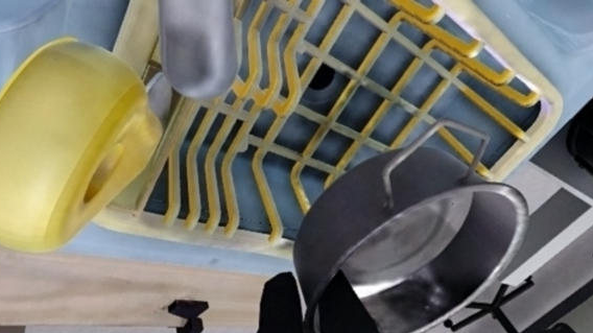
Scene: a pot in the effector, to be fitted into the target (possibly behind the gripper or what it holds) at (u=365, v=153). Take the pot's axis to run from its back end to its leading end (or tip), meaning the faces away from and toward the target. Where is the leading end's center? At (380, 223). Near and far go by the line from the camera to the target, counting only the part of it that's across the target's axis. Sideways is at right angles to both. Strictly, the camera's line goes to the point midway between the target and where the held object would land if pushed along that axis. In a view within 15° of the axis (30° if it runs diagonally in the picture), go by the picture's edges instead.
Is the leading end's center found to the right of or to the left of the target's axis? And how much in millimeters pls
11.2 mm left
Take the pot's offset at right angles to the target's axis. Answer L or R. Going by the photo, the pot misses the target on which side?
L
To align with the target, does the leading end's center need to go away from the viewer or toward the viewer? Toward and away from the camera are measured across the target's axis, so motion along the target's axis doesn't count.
toward
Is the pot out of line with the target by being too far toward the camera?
No
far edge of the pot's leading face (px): (406, 259)
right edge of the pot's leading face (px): (458, 168)
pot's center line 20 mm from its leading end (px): (403, 256)
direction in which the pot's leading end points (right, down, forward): [-0.40, -0.68, 0.62]
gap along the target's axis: 15.9 mm
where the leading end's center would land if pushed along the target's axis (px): (365, 200)
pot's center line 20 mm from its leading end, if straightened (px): (401, 257)
